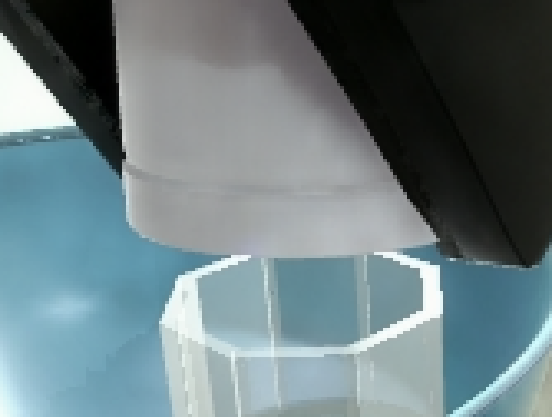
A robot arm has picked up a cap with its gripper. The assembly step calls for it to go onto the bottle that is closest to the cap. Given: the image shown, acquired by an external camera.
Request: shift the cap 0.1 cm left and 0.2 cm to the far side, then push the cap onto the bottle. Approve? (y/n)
No. That move goes the wrong way. Swing the cap's top 6° to the near side, pivoting on its leading end. Move the cap 0.1 cm left and 0.2 cm to the near side. Then slide it straight on.
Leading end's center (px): (313, 210)
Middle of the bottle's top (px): (304, 293)
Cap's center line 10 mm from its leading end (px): (308, 85)
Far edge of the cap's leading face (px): (309, 174)
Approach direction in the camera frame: [0.03, 0.90, 0.44]
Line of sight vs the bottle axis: 66°
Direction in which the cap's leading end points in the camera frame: [0.01, 0.94, 0.34]
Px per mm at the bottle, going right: 12.2
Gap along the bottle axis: 0.7 cm
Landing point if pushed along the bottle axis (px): (318, 285)
